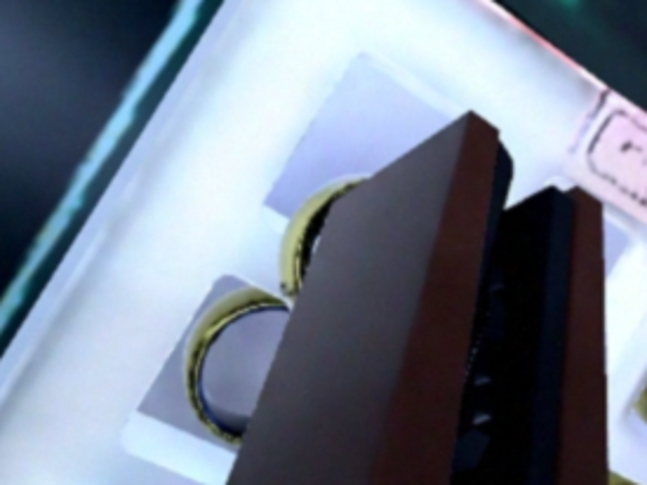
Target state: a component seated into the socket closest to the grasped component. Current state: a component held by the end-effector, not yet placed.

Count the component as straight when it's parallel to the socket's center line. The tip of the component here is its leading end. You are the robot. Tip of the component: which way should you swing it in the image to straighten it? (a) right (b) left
a

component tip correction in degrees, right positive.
8

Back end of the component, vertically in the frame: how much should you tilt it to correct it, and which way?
6°, down

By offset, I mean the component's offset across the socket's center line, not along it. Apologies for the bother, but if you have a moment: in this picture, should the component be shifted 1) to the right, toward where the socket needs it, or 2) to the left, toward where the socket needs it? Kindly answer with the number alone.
1

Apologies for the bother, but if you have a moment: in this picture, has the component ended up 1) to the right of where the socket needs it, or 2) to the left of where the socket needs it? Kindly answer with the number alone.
2

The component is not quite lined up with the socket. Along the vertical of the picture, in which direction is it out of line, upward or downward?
Downward

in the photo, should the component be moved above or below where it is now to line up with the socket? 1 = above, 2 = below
1

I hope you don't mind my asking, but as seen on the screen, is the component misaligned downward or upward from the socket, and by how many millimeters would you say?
Downward, 9.9 mm
